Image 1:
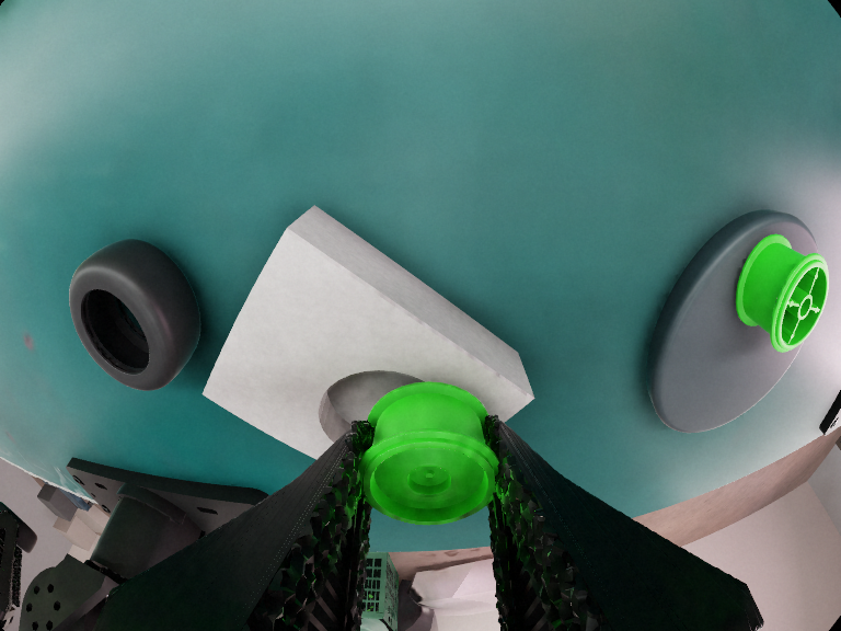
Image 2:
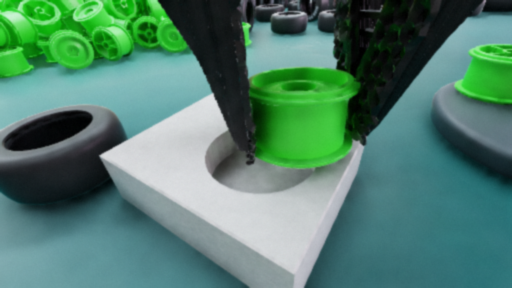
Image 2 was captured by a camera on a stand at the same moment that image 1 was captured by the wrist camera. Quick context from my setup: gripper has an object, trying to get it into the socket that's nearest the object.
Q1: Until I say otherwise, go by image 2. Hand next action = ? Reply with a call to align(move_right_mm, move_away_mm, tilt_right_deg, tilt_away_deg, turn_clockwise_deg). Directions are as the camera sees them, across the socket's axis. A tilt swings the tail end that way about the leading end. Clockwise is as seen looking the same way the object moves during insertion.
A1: align(-12.2, -2.0, 2, -7, 0)
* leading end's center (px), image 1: (428, 429)
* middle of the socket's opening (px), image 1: (384, 422)
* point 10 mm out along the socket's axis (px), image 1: (382, 450)
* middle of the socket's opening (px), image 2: (261, 151)
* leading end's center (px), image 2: (297, 142)
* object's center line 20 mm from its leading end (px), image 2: (298, 83)
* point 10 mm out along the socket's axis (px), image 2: (260, 126)
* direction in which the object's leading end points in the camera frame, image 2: [0.07, 0.87, 0.48]
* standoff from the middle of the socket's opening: 0.2 cm
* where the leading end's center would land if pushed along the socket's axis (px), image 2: (296, 148)
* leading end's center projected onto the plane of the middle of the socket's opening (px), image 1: (428, 423)
